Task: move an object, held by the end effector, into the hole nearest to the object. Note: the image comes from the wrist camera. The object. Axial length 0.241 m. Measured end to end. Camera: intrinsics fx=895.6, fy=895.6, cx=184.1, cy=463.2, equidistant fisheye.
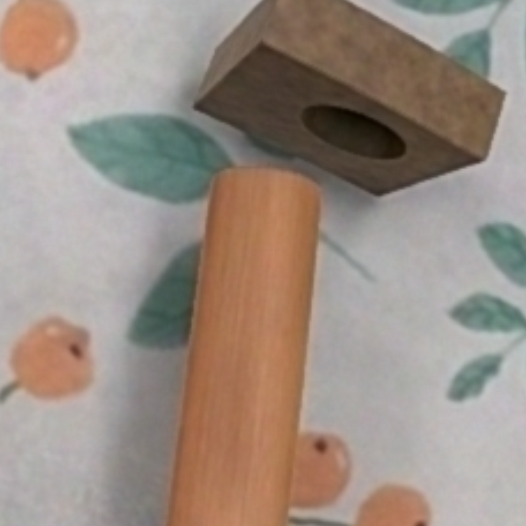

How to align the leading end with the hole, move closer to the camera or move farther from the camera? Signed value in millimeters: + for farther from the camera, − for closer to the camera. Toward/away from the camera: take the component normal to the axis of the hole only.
1.5

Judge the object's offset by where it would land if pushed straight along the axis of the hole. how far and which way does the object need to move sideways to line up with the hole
15.3 mm right

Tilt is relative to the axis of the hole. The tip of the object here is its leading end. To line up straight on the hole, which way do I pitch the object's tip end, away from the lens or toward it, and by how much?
Toward the lens, 2°

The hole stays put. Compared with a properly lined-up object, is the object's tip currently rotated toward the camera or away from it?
The tip is rotated 2° away from the camera.

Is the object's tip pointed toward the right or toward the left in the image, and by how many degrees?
Toward the left, 13°

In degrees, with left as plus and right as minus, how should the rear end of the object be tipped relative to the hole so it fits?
+13°
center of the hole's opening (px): (353, 133)
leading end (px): (267, 184)
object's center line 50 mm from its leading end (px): (243, 391)
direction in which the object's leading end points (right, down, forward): [0.12, -0.99, 0.02]
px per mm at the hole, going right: 4.1
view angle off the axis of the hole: 67°
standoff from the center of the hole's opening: 20.8 mm
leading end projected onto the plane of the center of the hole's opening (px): (295, 109)
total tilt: 13°
